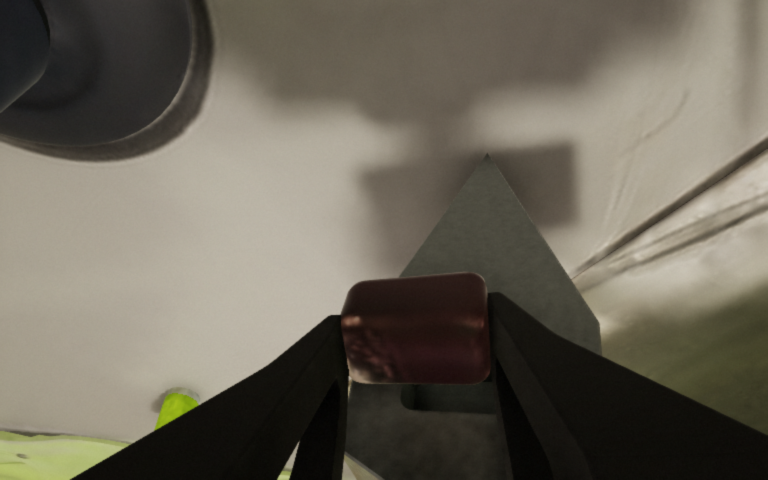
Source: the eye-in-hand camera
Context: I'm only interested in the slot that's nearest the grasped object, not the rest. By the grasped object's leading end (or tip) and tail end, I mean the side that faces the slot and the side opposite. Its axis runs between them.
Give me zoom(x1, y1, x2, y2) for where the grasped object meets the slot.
zoom(190, 80, 590, 480)
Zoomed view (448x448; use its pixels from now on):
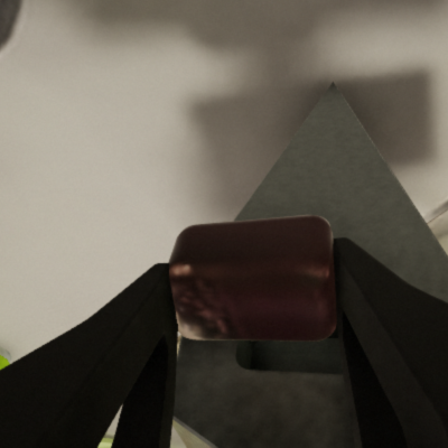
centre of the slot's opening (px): (314, 340)
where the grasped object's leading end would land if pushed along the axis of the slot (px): (271, 351)
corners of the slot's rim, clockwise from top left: (242, 307), (394, 308), (395, 376), (233, 372)
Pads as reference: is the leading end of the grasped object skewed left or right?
right
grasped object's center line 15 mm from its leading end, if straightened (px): (243, 276)
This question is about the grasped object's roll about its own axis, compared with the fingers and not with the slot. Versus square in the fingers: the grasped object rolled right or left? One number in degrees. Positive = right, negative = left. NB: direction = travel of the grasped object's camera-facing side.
-9
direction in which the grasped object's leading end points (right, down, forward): [0.23, 0.78, 0.58]
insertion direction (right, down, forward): [0.24, 0.67, 0.70]
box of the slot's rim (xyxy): [233, 307, 395, 376]
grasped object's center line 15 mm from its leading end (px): (243, 266)
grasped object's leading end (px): (259, 318)
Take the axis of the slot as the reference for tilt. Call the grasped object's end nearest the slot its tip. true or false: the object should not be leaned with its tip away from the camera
false
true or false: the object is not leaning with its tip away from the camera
true
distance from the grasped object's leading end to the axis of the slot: 9.7 mm
